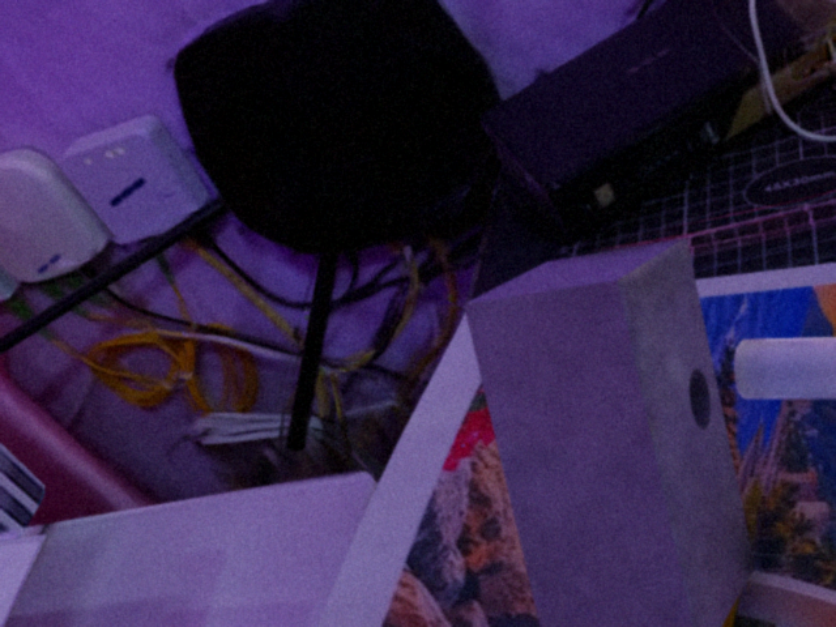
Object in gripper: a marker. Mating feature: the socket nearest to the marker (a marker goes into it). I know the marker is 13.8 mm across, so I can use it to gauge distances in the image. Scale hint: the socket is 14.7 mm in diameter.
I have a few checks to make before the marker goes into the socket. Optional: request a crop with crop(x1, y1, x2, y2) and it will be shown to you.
crop(596, 220, 836, 460)
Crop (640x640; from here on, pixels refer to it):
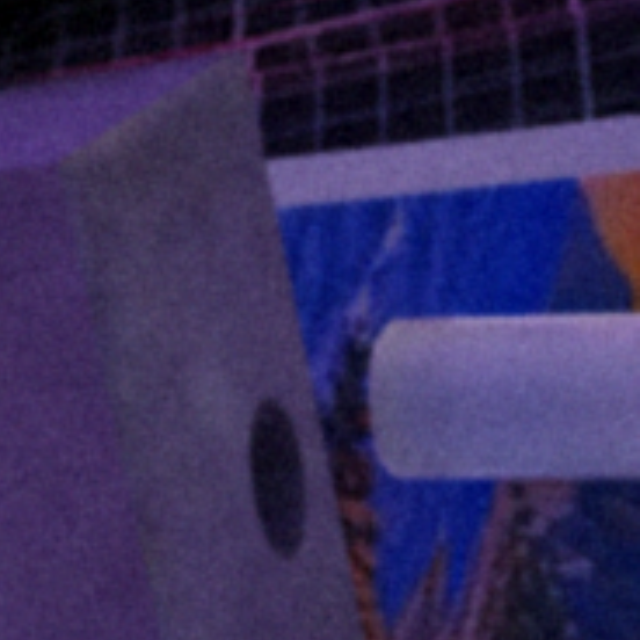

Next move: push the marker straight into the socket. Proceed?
Not yet. Swing the marker's back end 5 degrees toward the top of the picture and 5 degrees to the near side, pivoting on its leading end. Shift the marker 6 mm toward the bottom of the picture and 7 mm to the far side. Then push it straight in.
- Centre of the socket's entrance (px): (278, 478)
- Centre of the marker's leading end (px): (381, 398)
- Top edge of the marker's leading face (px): (378, 319)
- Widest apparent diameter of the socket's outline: 165 px
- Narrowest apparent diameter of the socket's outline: 53 px
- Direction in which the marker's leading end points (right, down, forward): [-0.89, 0.04, 0.46]
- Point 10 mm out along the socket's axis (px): (387, 468)
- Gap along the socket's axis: 12 mm
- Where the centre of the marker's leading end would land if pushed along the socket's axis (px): (246, 412)
